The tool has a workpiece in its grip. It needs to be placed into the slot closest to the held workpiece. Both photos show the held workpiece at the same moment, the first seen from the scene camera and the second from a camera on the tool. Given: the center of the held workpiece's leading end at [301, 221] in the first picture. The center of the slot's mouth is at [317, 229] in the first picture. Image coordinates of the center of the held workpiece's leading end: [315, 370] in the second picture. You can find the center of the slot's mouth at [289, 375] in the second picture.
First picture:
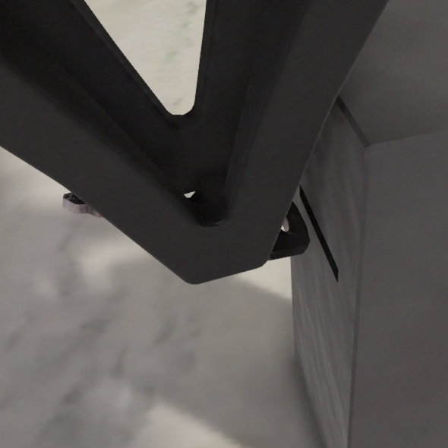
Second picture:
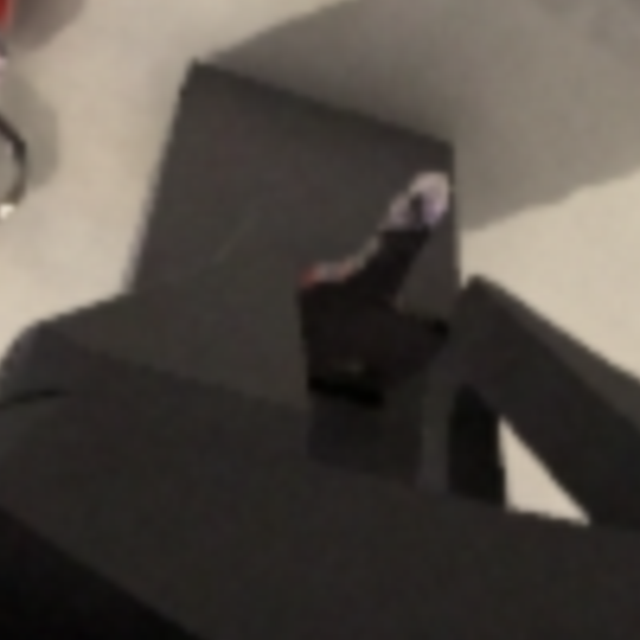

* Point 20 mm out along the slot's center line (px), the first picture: [213, 249]
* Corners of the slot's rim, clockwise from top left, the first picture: [299, 182], [338, 269], [337, 283], [299, 196]
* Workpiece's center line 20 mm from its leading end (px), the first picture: [201, 212]
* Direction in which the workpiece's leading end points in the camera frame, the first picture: [0.98, 0.07, 0.18]
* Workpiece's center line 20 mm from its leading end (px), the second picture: [363, 299]
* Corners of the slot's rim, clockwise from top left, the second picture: [194, 336], [385, 392], [385, 411], [190, 354]
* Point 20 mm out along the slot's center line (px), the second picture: [341, 261]
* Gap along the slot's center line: 2 mm
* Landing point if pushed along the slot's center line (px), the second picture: [309, 382]
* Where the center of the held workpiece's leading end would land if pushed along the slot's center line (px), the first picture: [313, 218]
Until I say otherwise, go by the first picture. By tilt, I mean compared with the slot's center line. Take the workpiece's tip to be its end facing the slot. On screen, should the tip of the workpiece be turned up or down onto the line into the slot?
up
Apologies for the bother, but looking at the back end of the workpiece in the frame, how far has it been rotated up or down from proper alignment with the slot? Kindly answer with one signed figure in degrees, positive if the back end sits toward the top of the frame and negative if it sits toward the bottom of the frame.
+15°
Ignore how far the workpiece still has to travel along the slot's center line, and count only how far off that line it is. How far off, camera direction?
2 mm too far from the camera.
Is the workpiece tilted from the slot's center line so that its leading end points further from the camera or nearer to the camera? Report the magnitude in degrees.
Further, 15 deg
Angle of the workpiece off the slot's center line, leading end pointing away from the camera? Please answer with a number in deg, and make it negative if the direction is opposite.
+15
